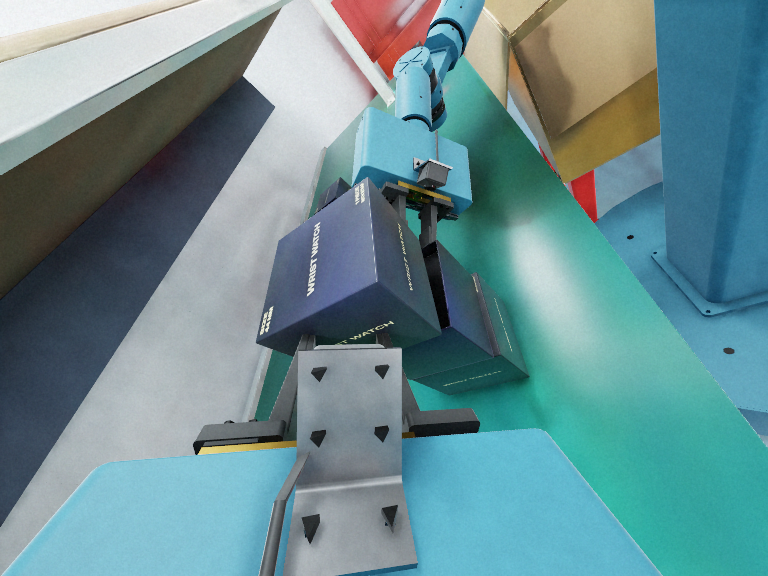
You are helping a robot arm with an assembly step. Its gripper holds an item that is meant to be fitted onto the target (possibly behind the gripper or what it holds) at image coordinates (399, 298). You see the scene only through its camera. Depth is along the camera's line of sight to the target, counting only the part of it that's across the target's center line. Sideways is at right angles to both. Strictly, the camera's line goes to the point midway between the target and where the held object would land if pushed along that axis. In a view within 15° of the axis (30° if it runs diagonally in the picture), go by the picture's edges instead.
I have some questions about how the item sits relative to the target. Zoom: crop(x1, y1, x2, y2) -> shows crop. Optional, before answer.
crop(190, 150, 490, 450)
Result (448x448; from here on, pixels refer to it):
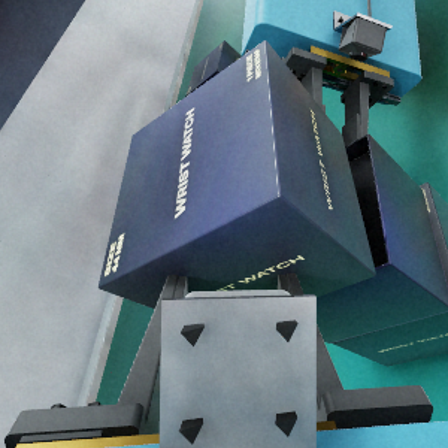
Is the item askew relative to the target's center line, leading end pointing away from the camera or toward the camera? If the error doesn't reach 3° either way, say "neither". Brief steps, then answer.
If it were straight, the item would be seen about 52° from end-on
It's seen about 46° from end-on
Its rear end leans 52 - 46 = 6° toward the camera, so its leading end points away from the camera
Answer: away
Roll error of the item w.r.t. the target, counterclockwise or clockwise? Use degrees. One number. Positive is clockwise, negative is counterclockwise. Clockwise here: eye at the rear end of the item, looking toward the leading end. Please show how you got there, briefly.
Across its leading end, its midline runs from (220, 258) to (357, 194)
Matched to the target, that would run from (221, 253) to (358, 200)
So it's rolled about 4° counterclockwise
Answer: -4
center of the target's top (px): (312, 221)
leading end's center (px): (283, 229)
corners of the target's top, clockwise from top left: (261, 193), (369, 131), (392, 265), (254, 314)
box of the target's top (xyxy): [254, 131, 392, 314]
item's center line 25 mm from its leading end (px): (255, 208)
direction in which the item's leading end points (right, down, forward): [0.56, 0.46, 0.68]
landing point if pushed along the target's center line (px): (301, 240)
